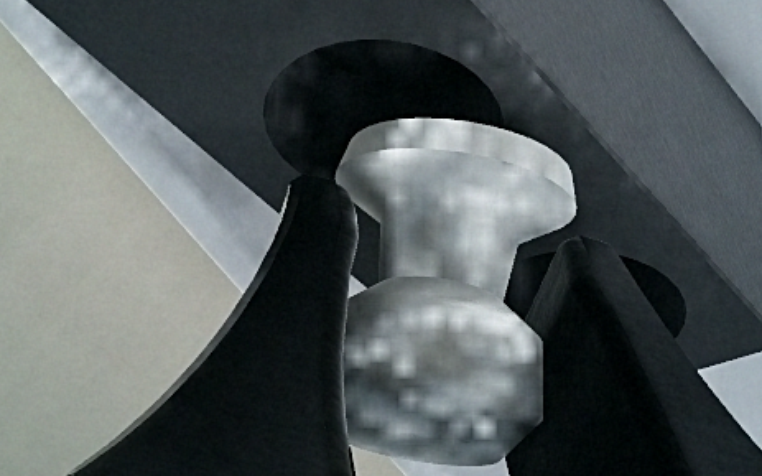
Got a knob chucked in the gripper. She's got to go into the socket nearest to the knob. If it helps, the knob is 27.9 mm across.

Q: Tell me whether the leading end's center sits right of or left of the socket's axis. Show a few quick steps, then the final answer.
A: Leading end at x=459, y=164, socket at x=383, y=125
Gap along the axis ≈ 5.0 mm
Pushed straight in, it lands at x=461, y=132
Its miss has a component of 78.8 px right
Scale that way ≈ 8.44 px/mm
Offset = 78.8 / 8.44 = 9.3 mm
So: Right
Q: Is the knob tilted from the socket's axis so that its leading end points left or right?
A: Right
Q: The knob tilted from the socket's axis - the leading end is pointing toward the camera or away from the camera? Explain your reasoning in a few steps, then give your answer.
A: If it were straight, the knob would be seen about 50° from end-on
It's seen about 69° from end-on
Its tail end leans 69 - 50 = 19° away from the camera, so its leading end points toward the camera
So: Toward
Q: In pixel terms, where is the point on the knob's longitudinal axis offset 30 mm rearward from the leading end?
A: x=421, y=419
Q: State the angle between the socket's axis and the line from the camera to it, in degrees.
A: 48°
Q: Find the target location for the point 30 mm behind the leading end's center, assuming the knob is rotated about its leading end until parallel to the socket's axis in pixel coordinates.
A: x=444, y=387
